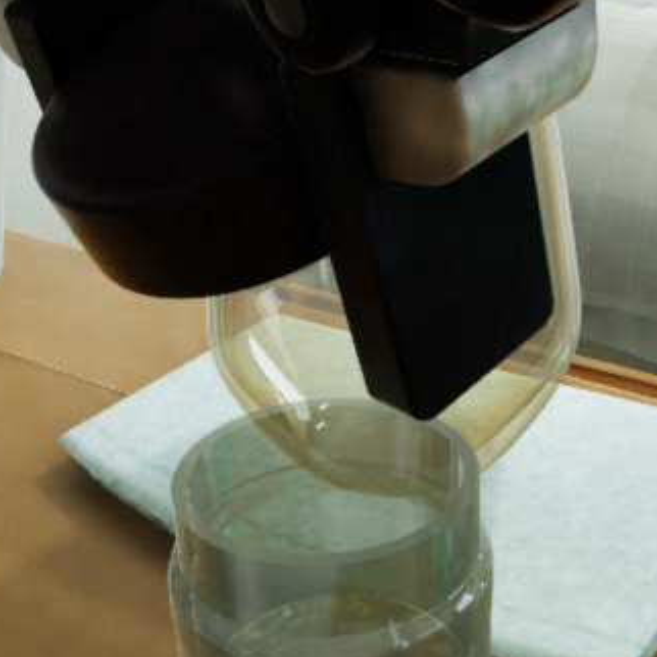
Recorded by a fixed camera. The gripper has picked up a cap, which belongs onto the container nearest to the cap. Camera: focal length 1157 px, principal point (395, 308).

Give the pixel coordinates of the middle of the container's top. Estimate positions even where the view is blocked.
(326, 471)

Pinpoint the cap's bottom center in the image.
(271, 150)

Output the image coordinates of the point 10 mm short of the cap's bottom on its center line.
(229, 75)

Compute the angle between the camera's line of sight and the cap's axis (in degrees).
60°

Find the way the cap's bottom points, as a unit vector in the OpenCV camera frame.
[0.36, 0.68, 0.64]

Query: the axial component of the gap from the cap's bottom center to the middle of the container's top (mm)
42.6 mm

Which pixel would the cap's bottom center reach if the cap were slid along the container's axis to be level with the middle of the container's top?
(296, 487)

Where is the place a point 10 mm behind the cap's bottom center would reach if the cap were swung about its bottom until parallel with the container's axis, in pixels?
(264, 57)

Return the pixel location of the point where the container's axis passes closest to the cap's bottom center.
(306, 140)

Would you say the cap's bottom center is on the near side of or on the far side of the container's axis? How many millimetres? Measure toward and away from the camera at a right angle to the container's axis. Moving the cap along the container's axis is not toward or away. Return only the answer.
Near side, 3.1 mm

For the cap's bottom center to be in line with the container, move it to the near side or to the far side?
Far side

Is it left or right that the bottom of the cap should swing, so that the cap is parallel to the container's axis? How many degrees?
Left, 22°

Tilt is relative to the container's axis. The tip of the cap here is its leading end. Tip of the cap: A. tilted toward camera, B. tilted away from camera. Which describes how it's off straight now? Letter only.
B
